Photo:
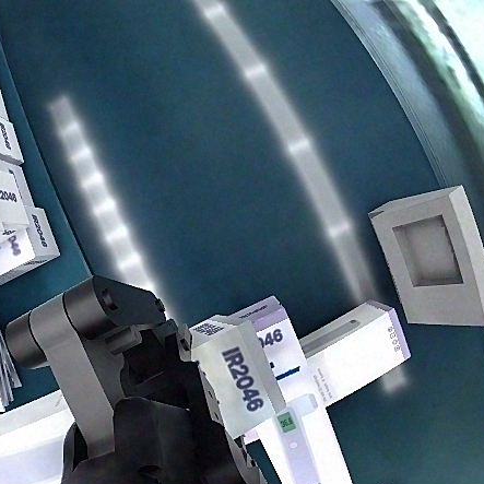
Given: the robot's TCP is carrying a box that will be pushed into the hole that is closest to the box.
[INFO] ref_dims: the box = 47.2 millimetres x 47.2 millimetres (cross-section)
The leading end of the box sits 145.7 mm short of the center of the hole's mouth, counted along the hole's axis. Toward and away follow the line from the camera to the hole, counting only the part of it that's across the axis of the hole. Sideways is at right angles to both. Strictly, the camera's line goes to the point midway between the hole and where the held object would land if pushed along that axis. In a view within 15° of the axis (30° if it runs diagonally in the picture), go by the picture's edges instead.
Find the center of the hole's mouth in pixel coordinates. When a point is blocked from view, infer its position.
(427, 253)

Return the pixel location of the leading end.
(250, 356)

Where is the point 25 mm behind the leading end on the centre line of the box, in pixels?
(207, 380)

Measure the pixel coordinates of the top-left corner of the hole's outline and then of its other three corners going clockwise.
(391, 227), (441, 214), (463, 283), (413, 287)

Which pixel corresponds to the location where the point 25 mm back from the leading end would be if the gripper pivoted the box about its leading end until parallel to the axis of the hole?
(207, 380)

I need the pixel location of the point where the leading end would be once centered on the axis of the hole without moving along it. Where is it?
(260, 370)

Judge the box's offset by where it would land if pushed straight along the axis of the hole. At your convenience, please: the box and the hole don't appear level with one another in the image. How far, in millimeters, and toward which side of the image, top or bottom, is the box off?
Toward the top, 9 mm

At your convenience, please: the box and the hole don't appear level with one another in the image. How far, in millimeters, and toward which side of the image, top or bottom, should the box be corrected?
Toward the bottom, 9 mm

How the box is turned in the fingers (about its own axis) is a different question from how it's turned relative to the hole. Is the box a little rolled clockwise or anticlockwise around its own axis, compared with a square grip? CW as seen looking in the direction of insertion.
anticlockwise

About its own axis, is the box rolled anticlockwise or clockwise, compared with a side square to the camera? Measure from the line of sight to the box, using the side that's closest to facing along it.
clockwise

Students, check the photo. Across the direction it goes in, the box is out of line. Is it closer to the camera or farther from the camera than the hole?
Farther

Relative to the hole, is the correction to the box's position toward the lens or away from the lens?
Toward the lens

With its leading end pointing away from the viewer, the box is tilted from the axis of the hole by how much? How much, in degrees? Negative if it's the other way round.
1

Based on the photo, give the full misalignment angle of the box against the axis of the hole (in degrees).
1
